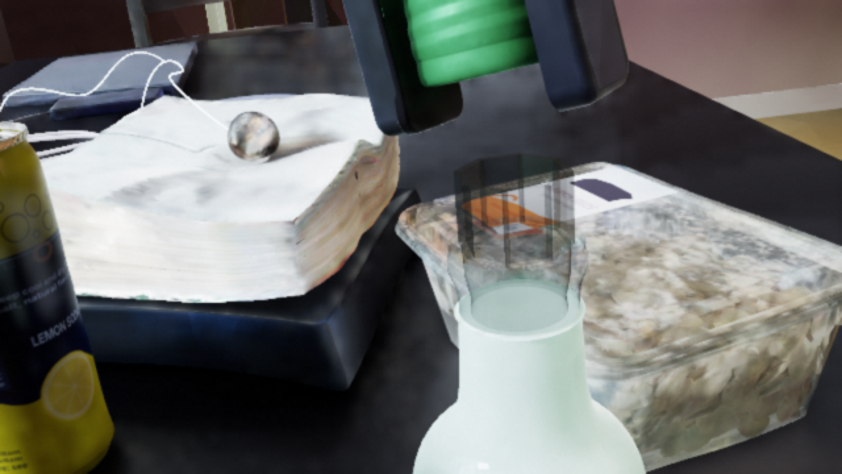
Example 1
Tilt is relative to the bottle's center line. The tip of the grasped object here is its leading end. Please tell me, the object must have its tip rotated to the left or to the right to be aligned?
To the left.
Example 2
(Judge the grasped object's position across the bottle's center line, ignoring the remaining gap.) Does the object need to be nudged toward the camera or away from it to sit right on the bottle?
Toward it
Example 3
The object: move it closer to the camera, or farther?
Closer
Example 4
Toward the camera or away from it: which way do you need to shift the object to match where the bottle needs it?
Toward
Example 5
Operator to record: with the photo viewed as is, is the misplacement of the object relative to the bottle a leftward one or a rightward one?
Leftward
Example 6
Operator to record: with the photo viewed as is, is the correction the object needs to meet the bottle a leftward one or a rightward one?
Rightward
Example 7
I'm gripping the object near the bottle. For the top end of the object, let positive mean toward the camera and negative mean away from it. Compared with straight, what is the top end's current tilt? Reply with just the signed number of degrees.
-9
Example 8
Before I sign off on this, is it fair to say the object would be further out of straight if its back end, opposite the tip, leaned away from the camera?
Yes
